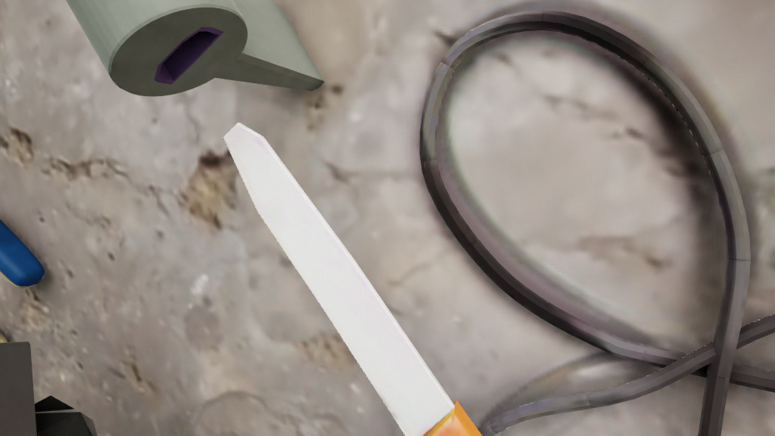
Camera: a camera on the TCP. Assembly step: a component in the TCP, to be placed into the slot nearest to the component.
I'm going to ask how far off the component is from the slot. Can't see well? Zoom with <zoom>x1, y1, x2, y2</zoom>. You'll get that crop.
<zoom>80, 0, 390, 310</zoom>
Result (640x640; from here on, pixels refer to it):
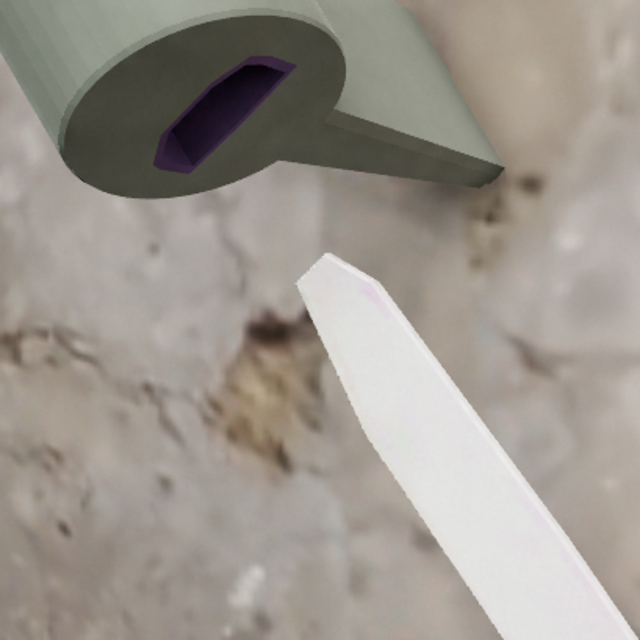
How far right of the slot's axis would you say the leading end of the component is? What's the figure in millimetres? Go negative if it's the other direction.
0.9
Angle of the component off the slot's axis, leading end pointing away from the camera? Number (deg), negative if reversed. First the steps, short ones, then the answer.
If it were straight, the component would be seen about 69° from end-on
It's seen about 71° from end-on
Its back end leans 71 - 69 = 2° away from the camera, so its leading end points towards the camera
=> -2
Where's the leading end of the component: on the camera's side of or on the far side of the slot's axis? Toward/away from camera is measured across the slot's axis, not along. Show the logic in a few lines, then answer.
Leading end at [312, 267], slot at [215, 115]
Gap along the axis ≈ 18.1 mm
Pushed straight in, it lands at [246, 154]
Its miss has a component of 48.3 px away from the camera
Scale that way ≈ 4.09 px/mm
Offset = 48.3 / 4.09 = 11.8 mm
=> far side
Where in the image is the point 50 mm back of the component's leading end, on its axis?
[519, 567]
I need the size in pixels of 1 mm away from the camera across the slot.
4.5
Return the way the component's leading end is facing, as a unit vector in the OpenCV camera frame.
[-0.56, -0.83, -0.01]
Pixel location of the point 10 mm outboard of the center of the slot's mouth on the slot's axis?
[255, 184]
